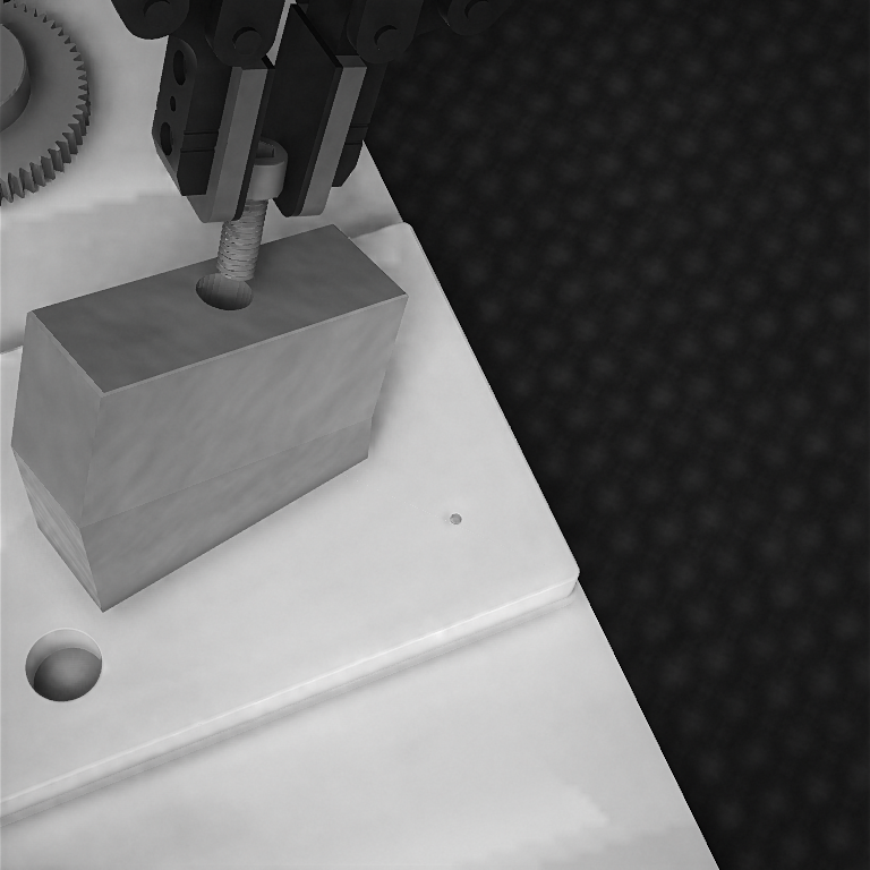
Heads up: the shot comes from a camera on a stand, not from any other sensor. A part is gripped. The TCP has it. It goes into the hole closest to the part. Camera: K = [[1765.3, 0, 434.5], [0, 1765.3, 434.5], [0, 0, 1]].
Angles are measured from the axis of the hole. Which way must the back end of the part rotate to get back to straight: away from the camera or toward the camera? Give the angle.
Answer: Toward the camera, 6°
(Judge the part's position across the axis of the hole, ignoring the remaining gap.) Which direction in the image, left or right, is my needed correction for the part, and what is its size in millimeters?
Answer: Left, 1.2 mm
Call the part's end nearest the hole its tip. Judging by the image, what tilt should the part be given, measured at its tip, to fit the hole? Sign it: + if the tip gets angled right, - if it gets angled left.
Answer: -2°
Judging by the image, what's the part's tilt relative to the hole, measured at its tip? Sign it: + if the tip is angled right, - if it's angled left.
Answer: 2°
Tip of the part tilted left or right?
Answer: Right
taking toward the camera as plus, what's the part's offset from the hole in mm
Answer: -3.6 mm
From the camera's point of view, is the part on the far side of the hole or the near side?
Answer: The far side
